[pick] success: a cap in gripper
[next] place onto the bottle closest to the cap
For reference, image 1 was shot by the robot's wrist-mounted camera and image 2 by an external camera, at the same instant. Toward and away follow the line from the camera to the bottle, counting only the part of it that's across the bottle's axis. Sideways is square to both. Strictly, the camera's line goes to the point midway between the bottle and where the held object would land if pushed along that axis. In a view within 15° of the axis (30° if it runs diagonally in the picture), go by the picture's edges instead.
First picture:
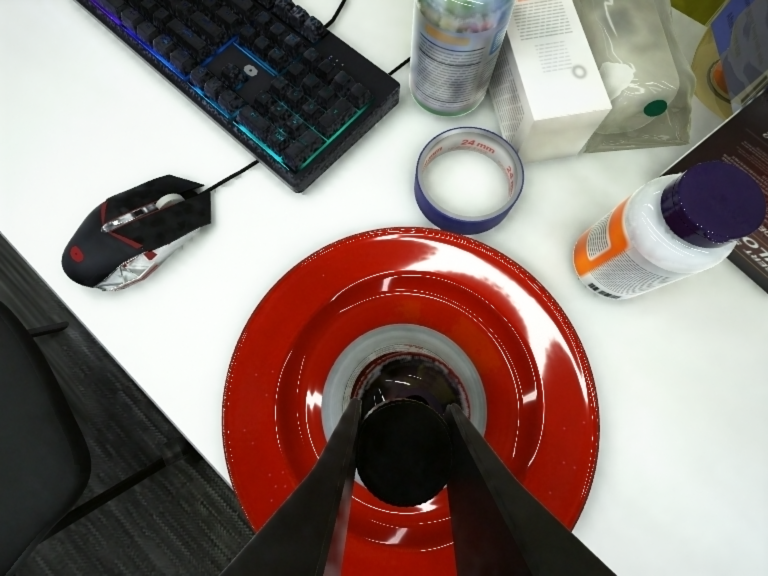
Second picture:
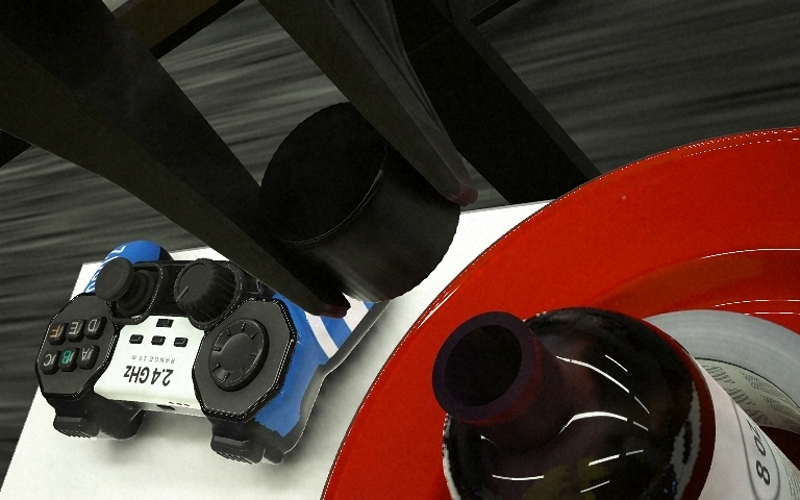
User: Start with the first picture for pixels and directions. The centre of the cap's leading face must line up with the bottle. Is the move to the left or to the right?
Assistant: Right

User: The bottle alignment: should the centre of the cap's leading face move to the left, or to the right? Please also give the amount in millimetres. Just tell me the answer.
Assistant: 7.3 mm right

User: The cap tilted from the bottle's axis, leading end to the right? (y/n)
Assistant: No

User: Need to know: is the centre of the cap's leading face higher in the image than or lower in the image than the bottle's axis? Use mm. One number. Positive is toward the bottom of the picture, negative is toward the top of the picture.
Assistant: 5.4

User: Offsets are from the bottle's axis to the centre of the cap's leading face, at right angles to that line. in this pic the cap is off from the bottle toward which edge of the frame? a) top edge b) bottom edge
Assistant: b
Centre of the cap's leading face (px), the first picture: [400, 442]
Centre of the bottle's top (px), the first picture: [415, 416]
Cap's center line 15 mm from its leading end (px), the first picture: [404, 448]
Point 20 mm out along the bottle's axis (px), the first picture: [419, 420]
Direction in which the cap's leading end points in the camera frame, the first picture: [-0.03, 0.29, 0.96]
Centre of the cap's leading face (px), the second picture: [394, 230]
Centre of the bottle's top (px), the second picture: [482, 364]
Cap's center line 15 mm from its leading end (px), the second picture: [339, 189]
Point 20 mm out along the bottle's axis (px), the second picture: [424, 318]
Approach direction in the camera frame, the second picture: [0.55, 0.47, 0.69]
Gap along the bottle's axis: 35.7 mm
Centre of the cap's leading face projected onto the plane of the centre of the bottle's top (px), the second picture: [498, 321]
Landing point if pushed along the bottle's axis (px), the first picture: [397, 430]

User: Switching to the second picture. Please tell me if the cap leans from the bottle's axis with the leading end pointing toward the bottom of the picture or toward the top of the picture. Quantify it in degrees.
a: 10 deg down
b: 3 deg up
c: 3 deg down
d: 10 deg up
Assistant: b

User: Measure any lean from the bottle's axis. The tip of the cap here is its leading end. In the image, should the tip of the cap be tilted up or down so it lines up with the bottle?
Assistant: down
